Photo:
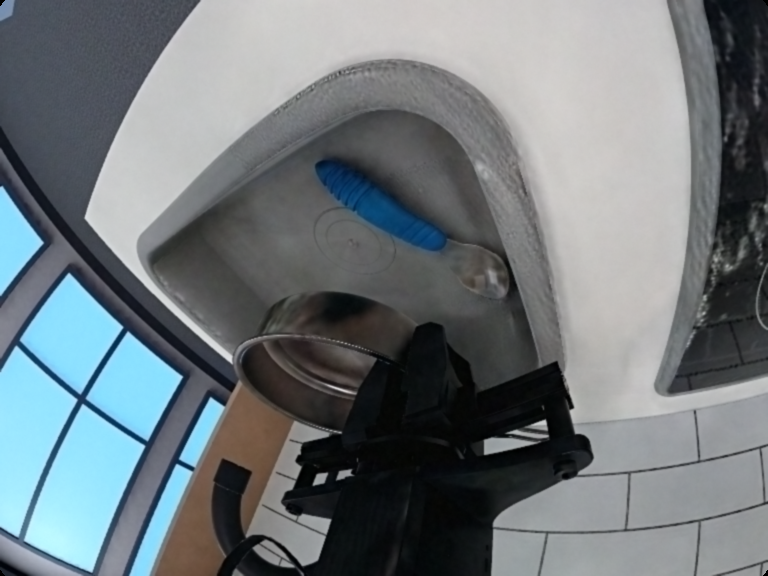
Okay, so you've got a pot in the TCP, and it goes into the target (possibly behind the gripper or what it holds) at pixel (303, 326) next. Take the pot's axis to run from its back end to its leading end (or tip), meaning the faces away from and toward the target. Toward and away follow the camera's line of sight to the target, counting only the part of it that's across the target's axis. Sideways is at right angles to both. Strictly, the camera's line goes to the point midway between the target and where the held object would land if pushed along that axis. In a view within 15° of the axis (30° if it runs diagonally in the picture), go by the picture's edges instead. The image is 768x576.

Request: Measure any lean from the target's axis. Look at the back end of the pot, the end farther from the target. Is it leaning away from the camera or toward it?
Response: Toward it
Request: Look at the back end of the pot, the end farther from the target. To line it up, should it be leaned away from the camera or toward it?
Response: Away
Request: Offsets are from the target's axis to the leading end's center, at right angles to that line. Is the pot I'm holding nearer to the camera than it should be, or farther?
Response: It's nearer than it should be.
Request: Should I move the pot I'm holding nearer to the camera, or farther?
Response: I should move it farther.
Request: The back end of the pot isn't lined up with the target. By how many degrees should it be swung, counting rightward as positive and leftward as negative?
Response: -5°
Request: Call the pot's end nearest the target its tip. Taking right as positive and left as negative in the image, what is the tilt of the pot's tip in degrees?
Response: -5°
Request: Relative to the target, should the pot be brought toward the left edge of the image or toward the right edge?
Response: It should be brought toward the left edge.
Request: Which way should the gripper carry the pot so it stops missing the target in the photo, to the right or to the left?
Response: It should carry it to the left.
